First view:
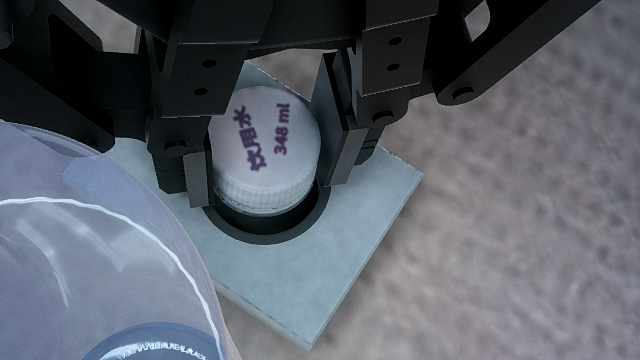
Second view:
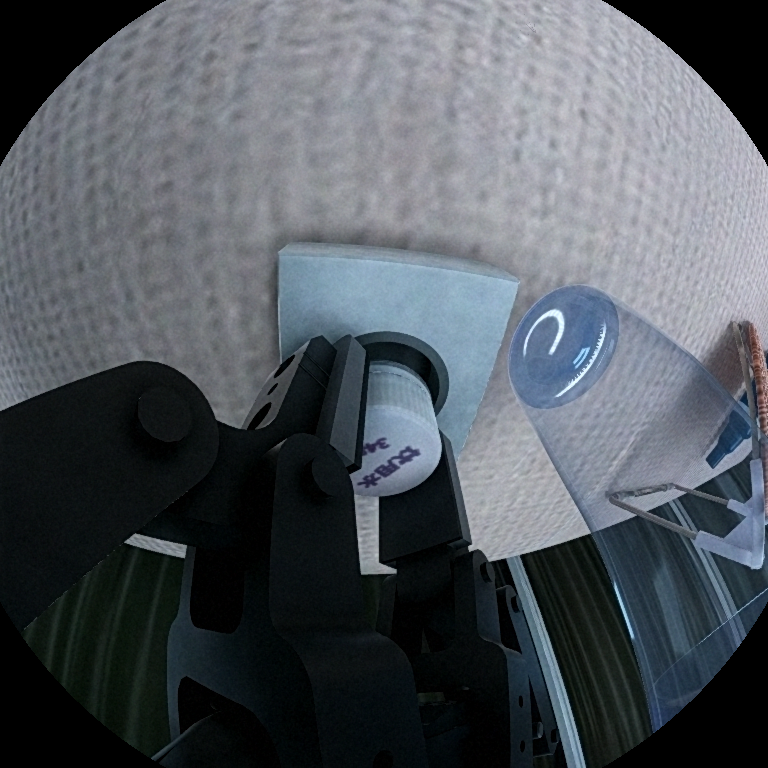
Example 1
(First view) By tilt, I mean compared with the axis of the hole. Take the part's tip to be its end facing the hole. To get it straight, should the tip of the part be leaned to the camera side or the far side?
Lean it 1.6° to the far side.
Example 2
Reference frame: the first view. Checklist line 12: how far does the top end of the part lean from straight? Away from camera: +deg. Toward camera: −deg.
1.6°
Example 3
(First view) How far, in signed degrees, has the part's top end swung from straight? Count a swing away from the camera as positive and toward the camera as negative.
+1.6°
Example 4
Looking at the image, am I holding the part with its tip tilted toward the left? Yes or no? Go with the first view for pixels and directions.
Yes
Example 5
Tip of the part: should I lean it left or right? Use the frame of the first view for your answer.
Right.
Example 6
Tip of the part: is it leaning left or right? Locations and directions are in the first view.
Left.
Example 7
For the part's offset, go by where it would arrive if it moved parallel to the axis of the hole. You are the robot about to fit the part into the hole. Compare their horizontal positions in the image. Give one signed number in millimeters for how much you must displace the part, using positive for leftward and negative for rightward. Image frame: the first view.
-1 mm
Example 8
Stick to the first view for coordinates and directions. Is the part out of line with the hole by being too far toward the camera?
No
